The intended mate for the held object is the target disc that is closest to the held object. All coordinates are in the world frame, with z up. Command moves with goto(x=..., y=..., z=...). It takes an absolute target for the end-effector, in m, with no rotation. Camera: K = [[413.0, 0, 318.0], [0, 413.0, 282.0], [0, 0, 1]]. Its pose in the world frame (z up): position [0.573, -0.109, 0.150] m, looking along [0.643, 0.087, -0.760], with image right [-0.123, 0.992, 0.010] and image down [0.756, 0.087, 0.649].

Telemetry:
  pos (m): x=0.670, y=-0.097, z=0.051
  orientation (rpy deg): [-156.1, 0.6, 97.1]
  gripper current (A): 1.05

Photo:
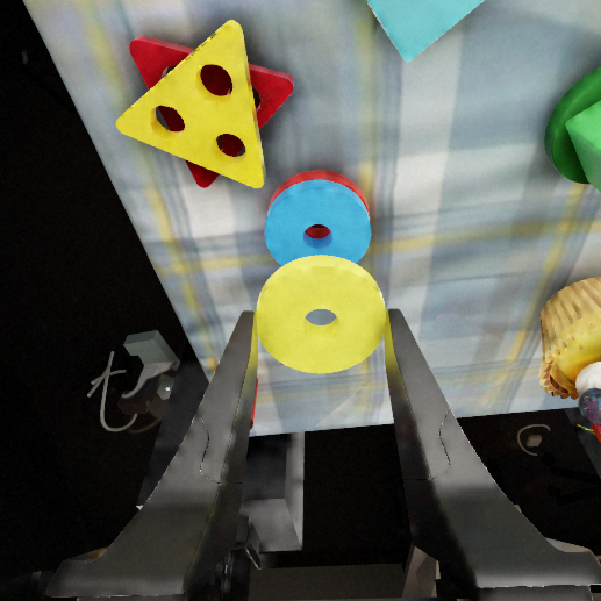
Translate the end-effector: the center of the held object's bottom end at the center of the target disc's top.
goto(x=0.665, y=-0.098, z=0.013)
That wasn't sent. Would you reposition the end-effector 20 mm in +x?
goto(x=0.690, y=-0.097, z=0.051)
